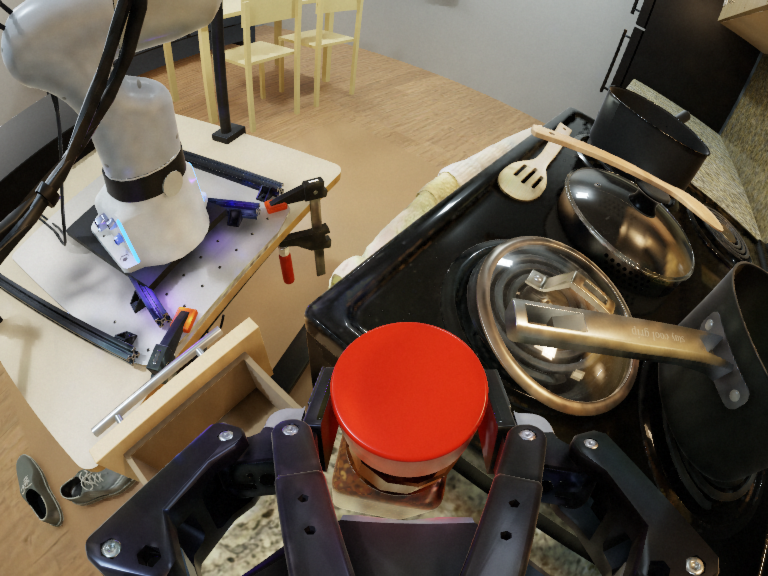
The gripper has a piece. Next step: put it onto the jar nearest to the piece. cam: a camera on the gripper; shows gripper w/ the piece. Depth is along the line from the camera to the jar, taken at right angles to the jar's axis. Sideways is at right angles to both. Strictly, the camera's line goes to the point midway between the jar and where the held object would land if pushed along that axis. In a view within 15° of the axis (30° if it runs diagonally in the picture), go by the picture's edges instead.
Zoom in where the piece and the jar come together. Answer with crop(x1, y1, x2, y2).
crop(320, 300, 560, 540)
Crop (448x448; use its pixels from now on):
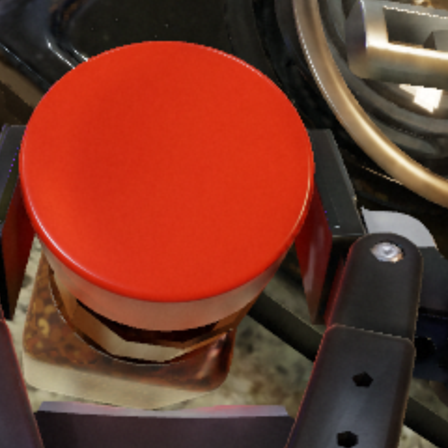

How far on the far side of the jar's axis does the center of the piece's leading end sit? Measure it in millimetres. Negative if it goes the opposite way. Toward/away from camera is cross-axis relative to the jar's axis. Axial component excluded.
+3.3

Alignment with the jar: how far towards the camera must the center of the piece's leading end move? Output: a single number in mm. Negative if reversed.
+3.3

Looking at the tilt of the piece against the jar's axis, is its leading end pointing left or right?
Right

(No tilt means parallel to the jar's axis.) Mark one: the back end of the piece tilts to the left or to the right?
left

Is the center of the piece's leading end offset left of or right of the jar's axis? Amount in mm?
Left, 4.3 mm

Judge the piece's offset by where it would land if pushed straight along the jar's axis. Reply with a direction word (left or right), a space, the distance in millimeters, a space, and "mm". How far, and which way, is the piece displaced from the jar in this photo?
left 4.3 mm

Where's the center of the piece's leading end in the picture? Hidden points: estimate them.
(164, 212)

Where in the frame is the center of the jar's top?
(168, 242)

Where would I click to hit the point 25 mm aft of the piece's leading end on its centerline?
(166, 167)

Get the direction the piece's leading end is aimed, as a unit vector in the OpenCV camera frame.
[0.04, 0.63, 0.77]

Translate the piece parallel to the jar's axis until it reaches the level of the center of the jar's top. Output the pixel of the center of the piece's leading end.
(159, 221)

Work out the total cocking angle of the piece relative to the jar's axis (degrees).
9°
